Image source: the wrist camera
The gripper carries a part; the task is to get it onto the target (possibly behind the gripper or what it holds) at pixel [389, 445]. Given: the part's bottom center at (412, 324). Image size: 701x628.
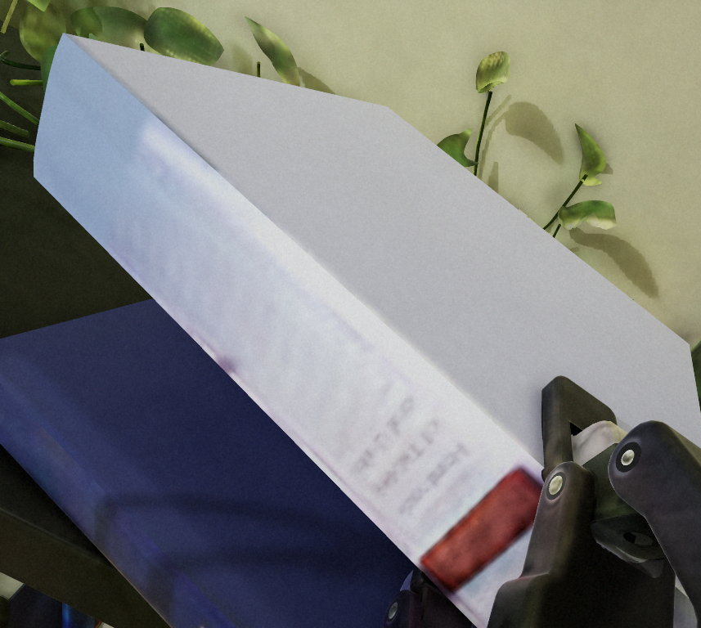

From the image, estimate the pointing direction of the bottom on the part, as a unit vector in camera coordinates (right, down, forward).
[-0.52, 0.72, 0.46]
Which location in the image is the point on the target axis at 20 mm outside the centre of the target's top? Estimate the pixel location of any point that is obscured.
(408, 416)
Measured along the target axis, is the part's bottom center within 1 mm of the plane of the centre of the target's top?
no
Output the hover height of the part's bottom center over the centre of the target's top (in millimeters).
47 mm
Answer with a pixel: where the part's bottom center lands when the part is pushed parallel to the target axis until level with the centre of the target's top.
(372, 394)
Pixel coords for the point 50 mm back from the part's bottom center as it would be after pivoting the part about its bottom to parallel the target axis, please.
(464, 235)
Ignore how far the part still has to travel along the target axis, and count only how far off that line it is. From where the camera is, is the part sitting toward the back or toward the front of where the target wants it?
back
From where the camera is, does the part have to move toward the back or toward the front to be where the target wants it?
front
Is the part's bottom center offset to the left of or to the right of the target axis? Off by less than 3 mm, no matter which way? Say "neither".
left
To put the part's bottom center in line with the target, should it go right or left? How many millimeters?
right, 20 mm
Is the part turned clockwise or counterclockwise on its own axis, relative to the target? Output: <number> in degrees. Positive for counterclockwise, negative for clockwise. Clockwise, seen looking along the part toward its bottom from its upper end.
-1
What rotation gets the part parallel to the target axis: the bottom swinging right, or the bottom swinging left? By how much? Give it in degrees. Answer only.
right, 5 deg
